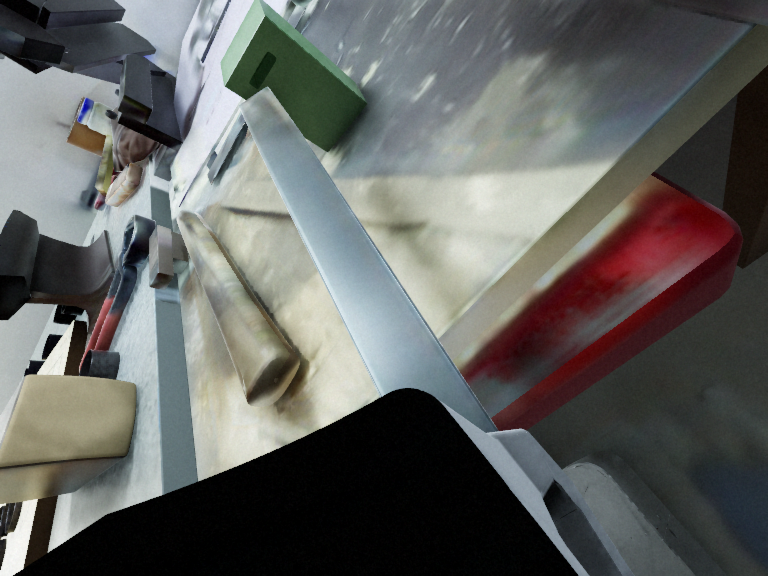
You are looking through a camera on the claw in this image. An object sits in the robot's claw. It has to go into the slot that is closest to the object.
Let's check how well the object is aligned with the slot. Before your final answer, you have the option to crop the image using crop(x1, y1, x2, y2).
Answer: crop(170, 20, 320, 170)
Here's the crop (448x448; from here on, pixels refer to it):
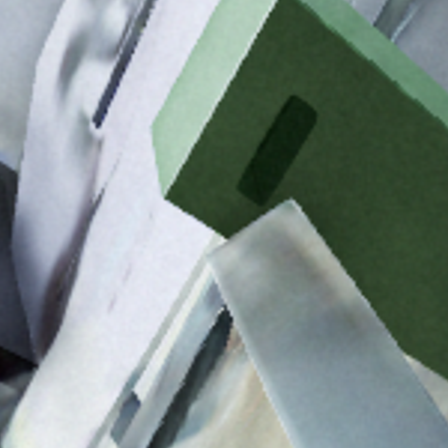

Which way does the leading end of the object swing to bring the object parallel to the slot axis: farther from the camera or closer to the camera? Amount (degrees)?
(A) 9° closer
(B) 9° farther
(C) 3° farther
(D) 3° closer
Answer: D

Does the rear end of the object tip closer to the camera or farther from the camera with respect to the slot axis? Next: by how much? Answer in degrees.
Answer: 3° closer

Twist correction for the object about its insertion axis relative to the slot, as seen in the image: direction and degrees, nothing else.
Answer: counterclockwise 25°

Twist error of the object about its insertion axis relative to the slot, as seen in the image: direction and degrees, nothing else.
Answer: clockwise 25°
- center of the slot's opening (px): (277, 152)
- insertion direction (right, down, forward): [-0.32, -0.78, 0.53]

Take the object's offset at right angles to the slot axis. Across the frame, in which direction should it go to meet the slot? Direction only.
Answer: right

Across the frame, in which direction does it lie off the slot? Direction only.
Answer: left

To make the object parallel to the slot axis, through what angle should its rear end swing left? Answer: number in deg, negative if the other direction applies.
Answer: 7

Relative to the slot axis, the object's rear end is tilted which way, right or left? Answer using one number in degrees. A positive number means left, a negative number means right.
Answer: -7
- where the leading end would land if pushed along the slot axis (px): (238, 170)
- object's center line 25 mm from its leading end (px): (294, 305)
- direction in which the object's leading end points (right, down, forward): [-0.44, -0.71, 0.54]
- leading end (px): (255, 237)

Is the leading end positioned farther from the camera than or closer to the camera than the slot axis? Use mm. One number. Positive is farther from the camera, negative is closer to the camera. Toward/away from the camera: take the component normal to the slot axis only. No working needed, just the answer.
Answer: 2.1

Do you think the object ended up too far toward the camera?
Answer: No
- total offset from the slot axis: 7.7 mm
